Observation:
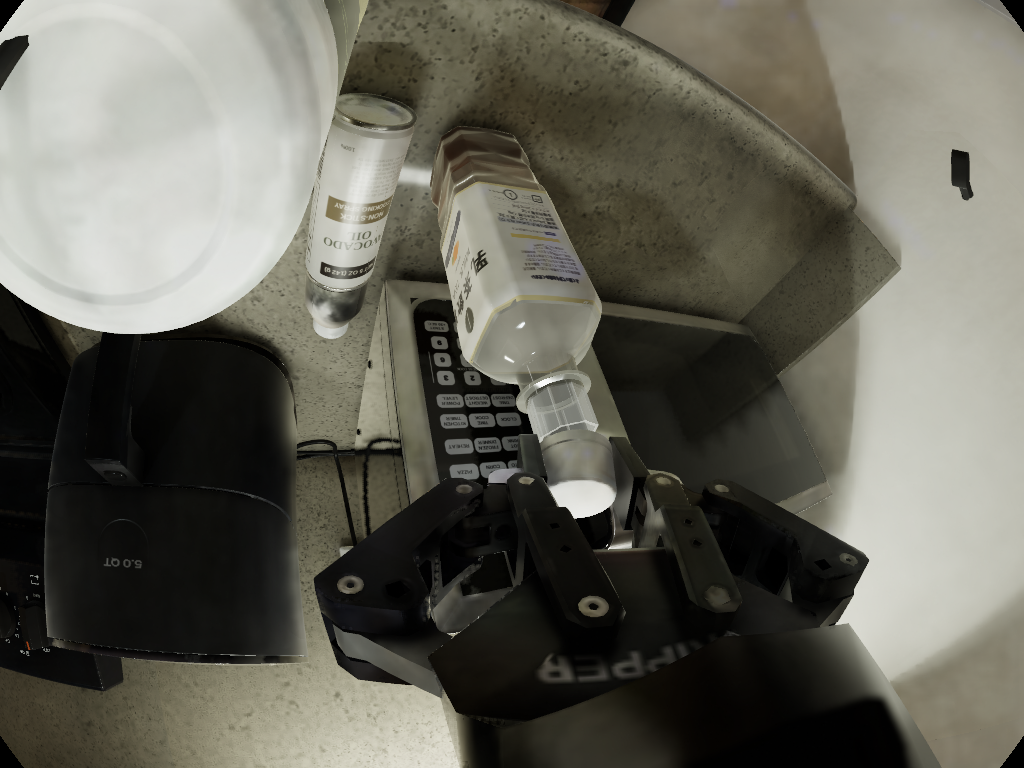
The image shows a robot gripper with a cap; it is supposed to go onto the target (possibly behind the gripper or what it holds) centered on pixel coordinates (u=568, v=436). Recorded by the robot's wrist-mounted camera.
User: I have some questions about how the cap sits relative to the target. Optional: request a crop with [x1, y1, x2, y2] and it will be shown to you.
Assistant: [500, 400, 620, 520]
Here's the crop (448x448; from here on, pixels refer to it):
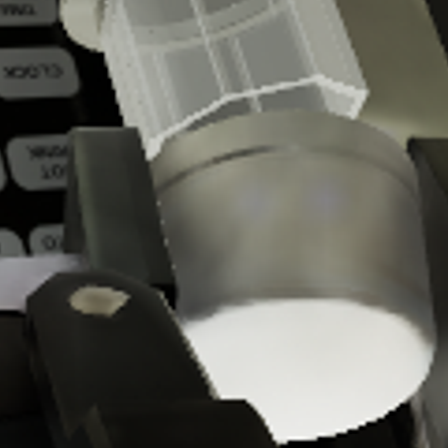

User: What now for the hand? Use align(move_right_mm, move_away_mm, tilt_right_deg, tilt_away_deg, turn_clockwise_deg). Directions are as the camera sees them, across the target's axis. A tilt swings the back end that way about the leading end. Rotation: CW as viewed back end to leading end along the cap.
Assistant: align(0.4, -0.4, 9, 19, 0)

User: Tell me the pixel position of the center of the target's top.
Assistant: [254, 137]

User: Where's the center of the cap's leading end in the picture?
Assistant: [271, 202]

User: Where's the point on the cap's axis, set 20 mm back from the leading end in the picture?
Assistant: [287, 361]

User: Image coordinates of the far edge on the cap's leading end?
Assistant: [289, 283]

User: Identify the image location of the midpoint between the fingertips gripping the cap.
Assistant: [263, 214]

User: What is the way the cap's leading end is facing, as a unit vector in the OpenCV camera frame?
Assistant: [0.01, -0.69, 0.73]

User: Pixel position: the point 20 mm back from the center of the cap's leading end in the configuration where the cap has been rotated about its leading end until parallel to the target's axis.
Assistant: [326, 376]

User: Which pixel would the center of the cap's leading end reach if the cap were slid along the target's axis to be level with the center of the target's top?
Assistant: [251, 139]
